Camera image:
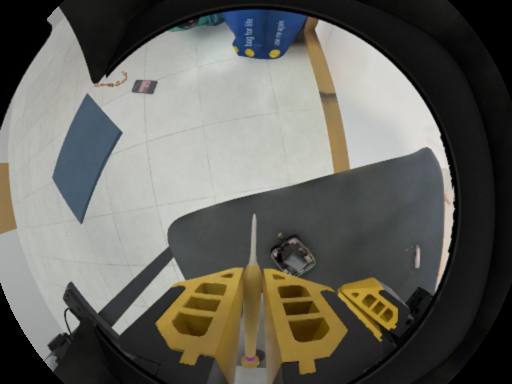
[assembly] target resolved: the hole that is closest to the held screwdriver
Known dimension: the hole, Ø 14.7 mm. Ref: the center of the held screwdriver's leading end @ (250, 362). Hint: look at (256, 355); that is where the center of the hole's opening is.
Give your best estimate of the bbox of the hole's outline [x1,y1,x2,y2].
[247, 349, 265, 362]

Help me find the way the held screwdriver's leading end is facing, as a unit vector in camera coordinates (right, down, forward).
[-0.03, 0.98, 0.19]

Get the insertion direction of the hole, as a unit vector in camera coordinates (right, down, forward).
[0.14, 0.98, 0.12]

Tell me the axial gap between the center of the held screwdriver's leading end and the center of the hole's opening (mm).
3 mm

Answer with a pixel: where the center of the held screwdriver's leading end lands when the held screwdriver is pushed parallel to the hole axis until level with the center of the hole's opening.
(250, 364)

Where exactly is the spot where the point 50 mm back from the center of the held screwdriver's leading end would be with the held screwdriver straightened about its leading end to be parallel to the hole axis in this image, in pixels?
(237, 325)

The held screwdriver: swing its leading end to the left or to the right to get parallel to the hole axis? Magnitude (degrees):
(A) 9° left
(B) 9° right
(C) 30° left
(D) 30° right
B

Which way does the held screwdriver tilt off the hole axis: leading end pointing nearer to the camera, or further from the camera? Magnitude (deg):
further, 6°

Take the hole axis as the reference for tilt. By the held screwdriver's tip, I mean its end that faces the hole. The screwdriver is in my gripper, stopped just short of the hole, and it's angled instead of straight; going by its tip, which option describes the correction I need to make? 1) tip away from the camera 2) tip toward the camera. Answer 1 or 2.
2

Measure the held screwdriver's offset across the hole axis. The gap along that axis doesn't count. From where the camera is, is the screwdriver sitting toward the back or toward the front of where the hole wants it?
front
